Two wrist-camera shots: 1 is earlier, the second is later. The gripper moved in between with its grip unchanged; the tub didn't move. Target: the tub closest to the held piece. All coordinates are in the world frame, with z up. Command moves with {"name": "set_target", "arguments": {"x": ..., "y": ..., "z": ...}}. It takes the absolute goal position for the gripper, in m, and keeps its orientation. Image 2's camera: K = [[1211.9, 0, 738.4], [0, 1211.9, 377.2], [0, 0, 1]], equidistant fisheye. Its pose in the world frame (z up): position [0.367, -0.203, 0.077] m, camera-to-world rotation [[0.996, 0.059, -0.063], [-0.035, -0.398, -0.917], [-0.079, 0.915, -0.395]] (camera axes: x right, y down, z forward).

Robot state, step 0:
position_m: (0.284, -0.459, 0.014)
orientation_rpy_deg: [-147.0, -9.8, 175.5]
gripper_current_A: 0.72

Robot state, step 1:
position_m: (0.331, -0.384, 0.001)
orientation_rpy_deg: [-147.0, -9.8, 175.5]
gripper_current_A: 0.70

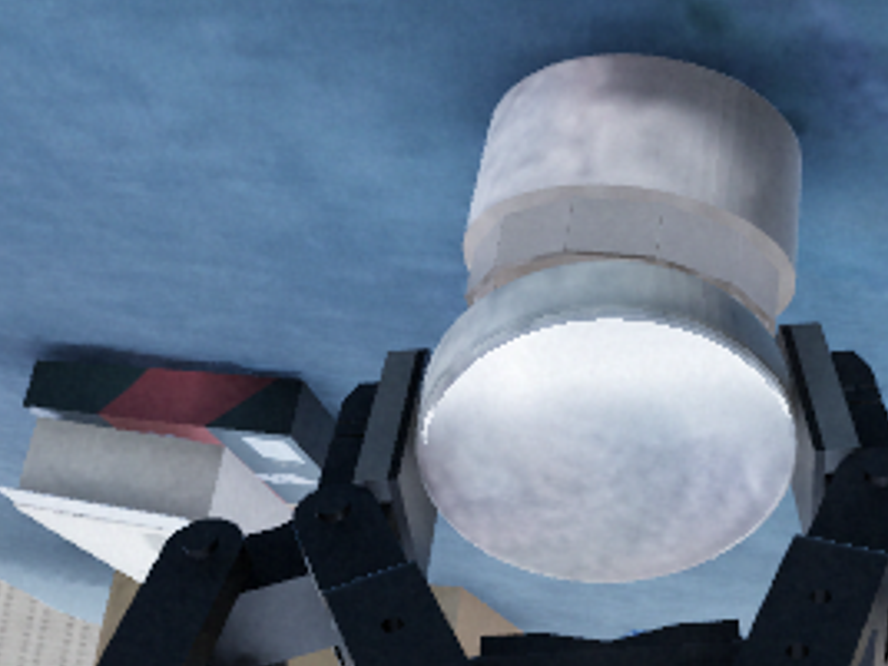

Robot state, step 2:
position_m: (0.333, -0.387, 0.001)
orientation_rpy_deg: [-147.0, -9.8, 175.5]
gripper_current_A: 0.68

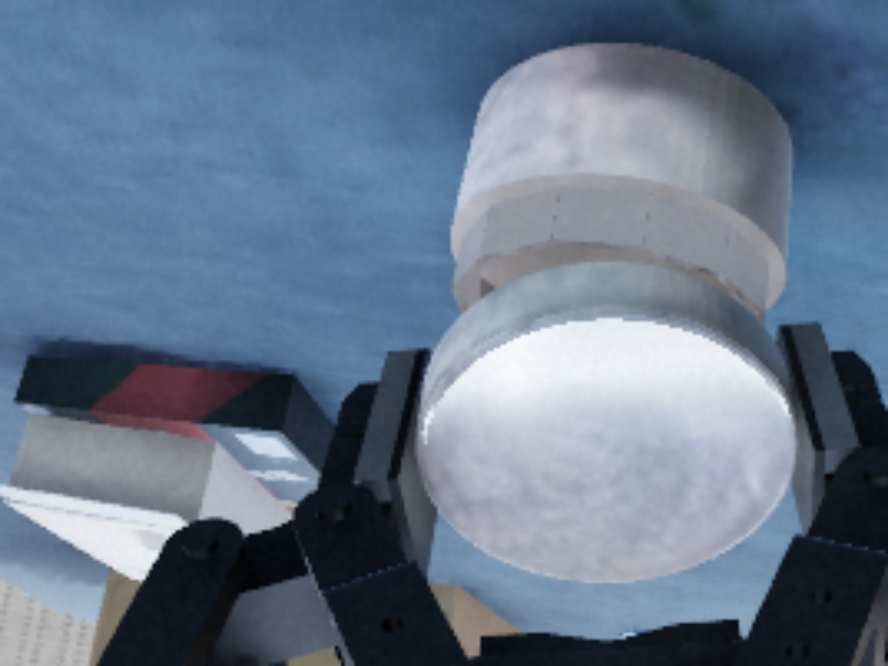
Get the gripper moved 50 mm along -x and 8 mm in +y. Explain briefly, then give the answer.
Now at (0.333, -0.387, 0.001)
Move by (-0.050, 0.008, 0.000)
x: 0.333 - 0.050 = 0.283
y: -0.387 + 0.008 = -0.379
z: 0.001 + 0.000 = 0.001
So: {"name": "set_target", "arguments": {"x": 0.283, "y": -0.379, "z": 0.001}}
